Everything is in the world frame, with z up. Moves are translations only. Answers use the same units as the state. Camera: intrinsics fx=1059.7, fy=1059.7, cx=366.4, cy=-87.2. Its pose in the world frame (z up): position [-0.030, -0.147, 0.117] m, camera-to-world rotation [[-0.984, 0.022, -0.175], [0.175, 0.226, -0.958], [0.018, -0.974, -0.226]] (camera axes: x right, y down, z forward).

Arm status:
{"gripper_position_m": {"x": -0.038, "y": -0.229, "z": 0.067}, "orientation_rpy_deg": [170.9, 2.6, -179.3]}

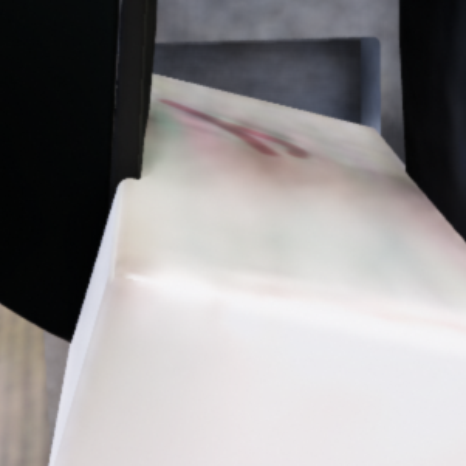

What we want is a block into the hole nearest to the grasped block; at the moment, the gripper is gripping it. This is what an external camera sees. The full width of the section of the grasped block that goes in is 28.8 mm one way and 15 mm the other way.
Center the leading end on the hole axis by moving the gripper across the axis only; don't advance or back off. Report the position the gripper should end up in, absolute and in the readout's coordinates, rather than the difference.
{"x": -0.038, "y": -0.230, "z": 0.071}
